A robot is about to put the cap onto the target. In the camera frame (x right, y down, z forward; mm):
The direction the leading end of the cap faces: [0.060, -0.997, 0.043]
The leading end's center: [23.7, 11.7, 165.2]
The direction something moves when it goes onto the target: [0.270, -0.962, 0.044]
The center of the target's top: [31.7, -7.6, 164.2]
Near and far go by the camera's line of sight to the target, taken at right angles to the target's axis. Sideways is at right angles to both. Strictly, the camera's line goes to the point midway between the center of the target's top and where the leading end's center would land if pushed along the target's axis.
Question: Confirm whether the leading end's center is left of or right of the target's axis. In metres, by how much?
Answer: Left, 0.003 m

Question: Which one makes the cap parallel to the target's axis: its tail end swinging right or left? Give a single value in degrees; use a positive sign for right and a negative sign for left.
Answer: -12

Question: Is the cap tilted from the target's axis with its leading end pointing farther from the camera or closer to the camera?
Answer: Closer

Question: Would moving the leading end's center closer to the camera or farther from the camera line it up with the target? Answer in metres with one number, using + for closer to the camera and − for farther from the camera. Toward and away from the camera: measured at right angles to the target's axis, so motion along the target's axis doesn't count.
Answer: 0.001
